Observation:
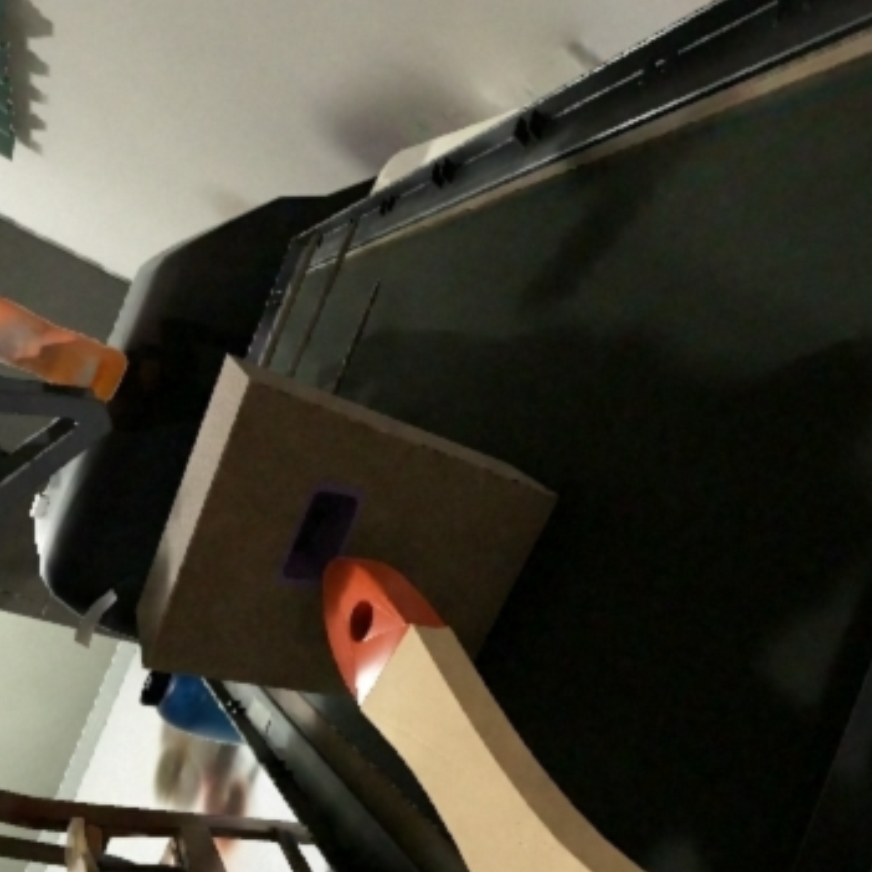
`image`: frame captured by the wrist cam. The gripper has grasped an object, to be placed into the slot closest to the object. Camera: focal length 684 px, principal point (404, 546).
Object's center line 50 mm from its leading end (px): (439, 724)
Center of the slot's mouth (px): (321, 537)
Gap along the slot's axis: 11.3 mm
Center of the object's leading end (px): (339, 566)
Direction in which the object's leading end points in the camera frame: [-0.42, -0.54, 0.73]

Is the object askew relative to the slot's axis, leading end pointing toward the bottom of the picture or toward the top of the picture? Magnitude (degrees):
Up, 9°

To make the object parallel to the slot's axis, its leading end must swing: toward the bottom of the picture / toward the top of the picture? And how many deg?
Down, 9°
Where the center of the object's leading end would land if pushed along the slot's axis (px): (325, 545)

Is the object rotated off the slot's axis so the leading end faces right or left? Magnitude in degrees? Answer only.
Left, 3°
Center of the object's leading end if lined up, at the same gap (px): (334, 558)
